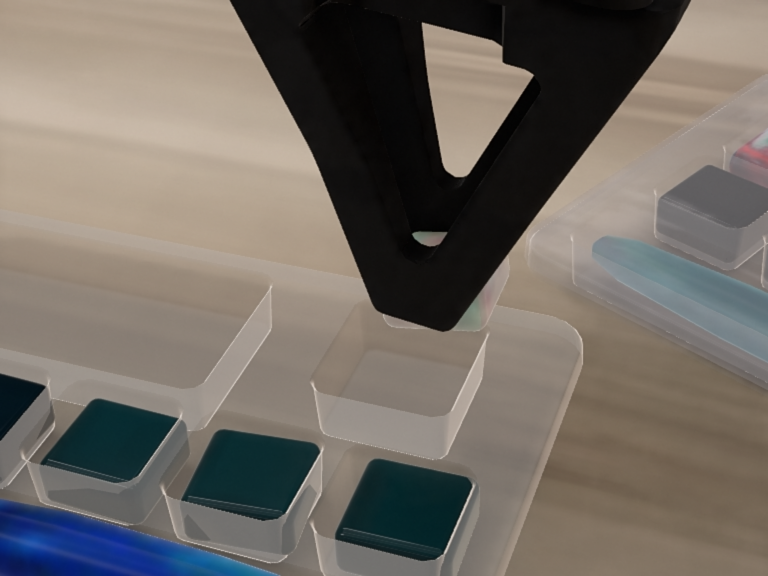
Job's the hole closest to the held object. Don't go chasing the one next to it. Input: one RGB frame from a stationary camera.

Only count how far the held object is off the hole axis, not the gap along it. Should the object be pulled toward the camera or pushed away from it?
pushed

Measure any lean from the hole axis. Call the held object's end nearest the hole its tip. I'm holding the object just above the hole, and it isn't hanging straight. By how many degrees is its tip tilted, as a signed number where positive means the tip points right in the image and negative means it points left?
6°

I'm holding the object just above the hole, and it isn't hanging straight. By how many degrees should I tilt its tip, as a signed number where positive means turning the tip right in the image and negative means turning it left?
-6°

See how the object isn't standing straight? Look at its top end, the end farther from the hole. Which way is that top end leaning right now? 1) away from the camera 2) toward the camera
1

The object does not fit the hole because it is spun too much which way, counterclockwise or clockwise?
counterclockwise

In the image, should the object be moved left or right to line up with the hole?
Left
